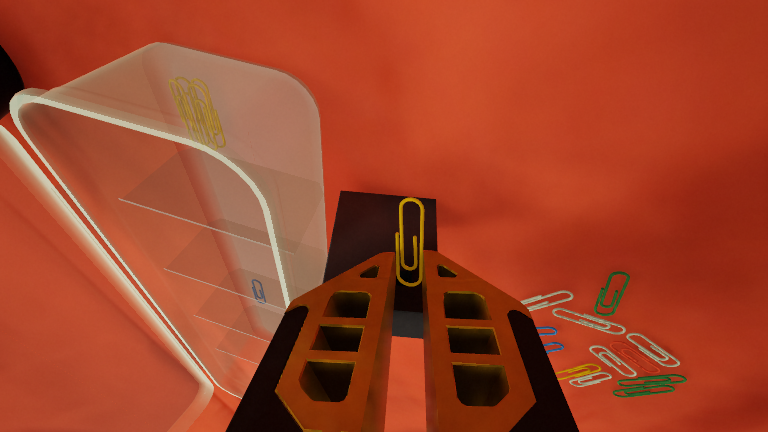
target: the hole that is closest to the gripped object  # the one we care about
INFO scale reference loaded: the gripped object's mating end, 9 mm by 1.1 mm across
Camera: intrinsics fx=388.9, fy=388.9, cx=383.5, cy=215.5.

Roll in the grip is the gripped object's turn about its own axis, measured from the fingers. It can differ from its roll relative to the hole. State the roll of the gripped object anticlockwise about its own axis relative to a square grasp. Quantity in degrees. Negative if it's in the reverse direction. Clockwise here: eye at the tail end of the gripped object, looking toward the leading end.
-10
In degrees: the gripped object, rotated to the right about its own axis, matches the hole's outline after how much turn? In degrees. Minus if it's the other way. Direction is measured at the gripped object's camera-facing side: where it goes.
11
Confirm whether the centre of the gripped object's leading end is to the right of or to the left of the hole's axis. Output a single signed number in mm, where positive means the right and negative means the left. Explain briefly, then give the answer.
Leading end at (409, 285), hole at (392, 277)
Gap along the axis ≈ 5.6 mm
Pushed straight in, it lands at (407, 294)
Its miss has a component of 17.7 px to the right
Scale that way ≈ 2.8 px/mm
Offset = 17.7 / 2.8 = 6.3 mm
So: 6.3
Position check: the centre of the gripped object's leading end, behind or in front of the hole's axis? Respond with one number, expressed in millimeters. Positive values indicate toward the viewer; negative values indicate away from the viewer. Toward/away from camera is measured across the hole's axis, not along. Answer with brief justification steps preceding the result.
Leading end at (409, 285), hole at (392, 277)
Gap along the axis ≈ 5.6 mm
Pushed straight in, it lands at (407, 294)
Its miss has a component of 13.8 px toward the viewer
Scale that way ≈ 2.42 px/mm
Offset = 13.8 / 2.42 = 5.7 mm
So: 5.7
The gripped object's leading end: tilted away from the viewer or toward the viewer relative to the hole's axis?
Toward
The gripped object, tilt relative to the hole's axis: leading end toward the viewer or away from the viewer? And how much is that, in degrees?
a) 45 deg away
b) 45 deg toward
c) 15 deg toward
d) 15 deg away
c
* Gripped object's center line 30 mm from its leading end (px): (408, 211)
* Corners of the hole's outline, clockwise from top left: (373, 267), (412, 271), (412, 286), (372, 283)
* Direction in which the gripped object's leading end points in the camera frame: [0.04, 0.84, 0.54]
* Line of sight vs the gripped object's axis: 47 deg
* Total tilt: 18 deg
